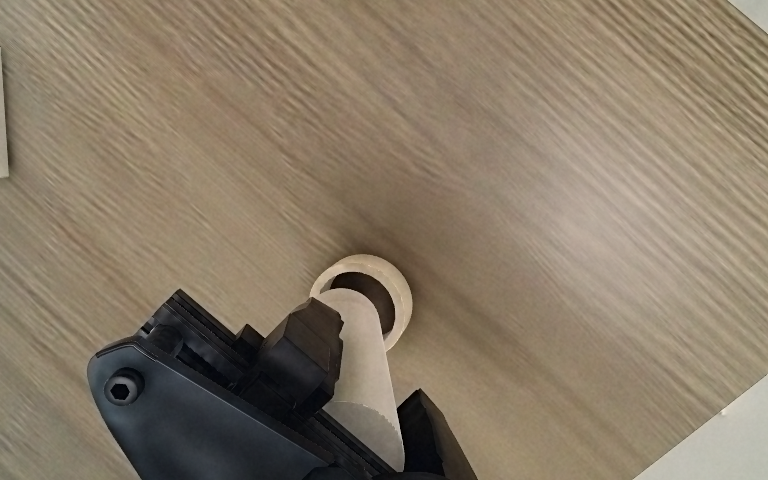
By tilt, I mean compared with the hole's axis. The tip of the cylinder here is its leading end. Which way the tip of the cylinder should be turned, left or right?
It should be turned to the right.
